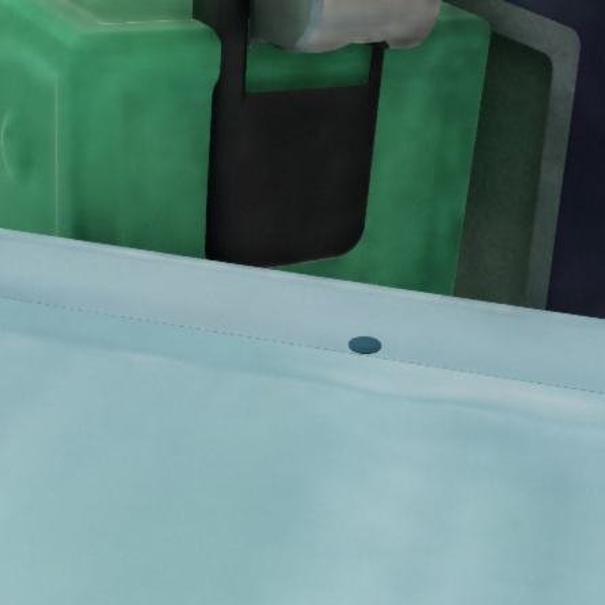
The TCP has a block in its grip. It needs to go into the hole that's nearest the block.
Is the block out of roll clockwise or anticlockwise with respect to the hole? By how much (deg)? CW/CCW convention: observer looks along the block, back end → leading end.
0 degrees

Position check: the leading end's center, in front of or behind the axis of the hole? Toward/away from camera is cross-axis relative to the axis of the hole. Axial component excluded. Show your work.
Leading end at (351, 161), hole at (398, 195)
Gap along the axis ≈ 4.6 mm
Pushed straight in, it lands at (377, 156)
Its miss has a component of 13.0 px away from the viewer
Scale that way ≈ 3.93 px/mm
Offset = 13.0 / 3.93 = 3.3 mm
=> Behind

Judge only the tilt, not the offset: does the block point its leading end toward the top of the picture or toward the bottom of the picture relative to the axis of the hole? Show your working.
Leading end at (351, 161)
50 mm back along its center line: (13, 200)
If it were straight, that would be at (17, 228)
The difference has a component of 28.1 px toward the top of the picture
At about 8.35 px/mm, that's 28.1 / 8.35 = 3.4 mm
Its back end leans asin(3.4 / 50) = 4° that way, so its leading end points toward the bottom of the picture
=> Down
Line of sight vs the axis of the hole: 55 degrees
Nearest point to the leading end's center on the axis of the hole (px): (372, 200)
